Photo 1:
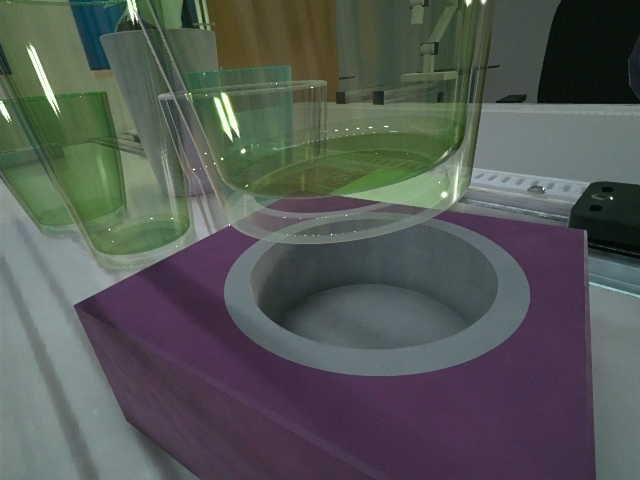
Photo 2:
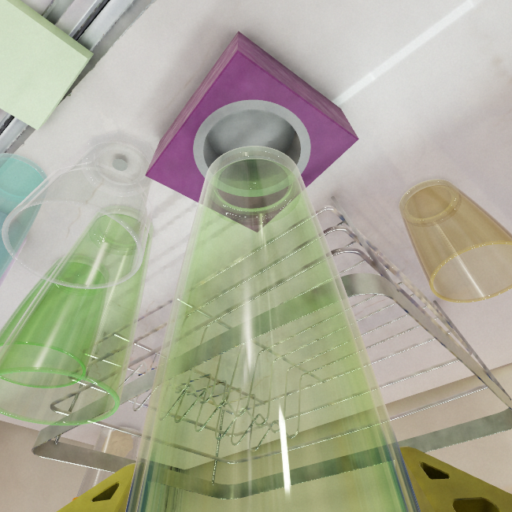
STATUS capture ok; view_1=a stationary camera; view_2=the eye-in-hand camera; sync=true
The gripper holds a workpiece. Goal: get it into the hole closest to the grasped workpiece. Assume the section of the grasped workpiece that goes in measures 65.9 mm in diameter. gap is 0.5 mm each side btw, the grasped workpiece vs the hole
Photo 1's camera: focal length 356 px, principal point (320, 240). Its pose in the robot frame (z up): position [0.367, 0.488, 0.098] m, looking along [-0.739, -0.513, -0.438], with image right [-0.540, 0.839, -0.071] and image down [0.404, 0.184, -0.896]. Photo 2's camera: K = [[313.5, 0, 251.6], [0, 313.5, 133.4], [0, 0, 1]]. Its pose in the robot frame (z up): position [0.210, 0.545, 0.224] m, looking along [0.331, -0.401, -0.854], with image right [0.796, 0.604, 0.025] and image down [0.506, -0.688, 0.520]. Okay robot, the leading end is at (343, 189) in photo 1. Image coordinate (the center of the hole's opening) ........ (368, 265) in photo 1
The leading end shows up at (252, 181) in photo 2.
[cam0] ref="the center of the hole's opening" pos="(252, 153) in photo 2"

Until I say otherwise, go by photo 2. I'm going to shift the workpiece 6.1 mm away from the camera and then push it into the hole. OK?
Not yet. That move goes the wrong way. Swing the workpiece's rear end 5° toward the camera, pivoting on its leading end. Move the workpiece 6.1 mm toward the camera. Then guide it straight in.
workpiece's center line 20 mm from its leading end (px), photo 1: (331, 107)
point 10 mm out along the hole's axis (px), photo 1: (367, 233)
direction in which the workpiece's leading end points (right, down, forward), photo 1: [0.16, 0.88, 0.45]
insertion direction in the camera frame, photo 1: [0.07, 0.90, 0.44]
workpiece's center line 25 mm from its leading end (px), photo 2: (254, 213)
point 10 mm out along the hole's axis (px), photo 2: (252, 161)
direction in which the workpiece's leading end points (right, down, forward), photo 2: [-0.04, -0.60, 0.80]
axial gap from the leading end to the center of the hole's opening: 23.1 mm
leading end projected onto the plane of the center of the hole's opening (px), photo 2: (252, 160)
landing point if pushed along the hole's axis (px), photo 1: (346, 267)
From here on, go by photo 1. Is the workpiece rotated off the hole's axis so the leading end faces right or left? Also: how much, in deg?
5° right
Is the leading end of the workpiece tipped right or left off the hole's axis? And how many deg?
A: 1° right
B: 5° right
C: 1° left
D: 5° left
B
